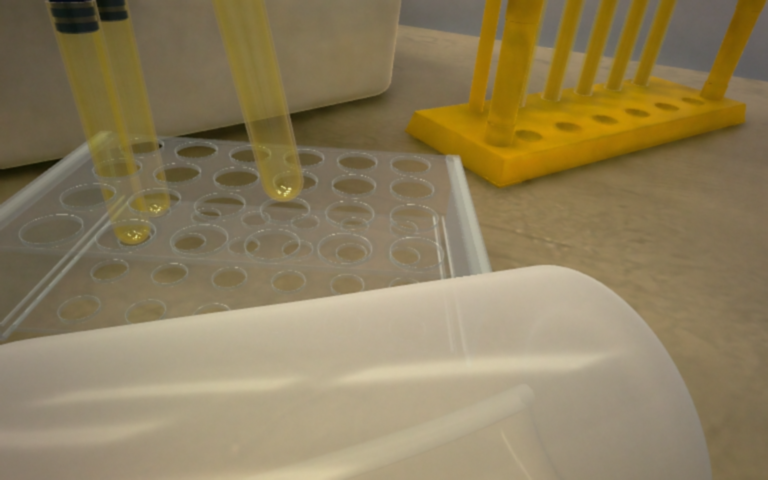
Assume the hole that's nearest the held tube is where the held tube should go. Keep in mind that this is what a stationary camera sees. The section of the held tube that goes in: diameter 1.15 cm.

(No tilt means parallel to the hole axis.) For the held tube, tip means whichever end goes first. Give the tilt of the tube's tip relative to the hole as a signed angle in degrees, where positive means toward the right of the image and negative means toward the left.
+10°

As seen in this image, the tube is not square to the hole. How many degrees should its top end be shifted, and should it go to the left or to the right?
10 degrees, to the right

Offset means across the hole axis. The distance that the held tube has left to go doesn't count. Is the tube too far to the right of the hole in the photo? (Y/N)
Y

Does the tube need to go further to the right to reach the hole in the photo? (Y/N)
N

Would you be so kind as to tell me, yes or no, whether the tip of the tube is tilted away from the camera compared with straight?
No

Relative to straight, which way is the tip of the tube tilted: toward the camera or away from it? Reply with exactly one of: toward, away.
toward

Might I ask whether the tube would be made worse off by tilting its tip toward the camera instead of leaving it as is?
Yes
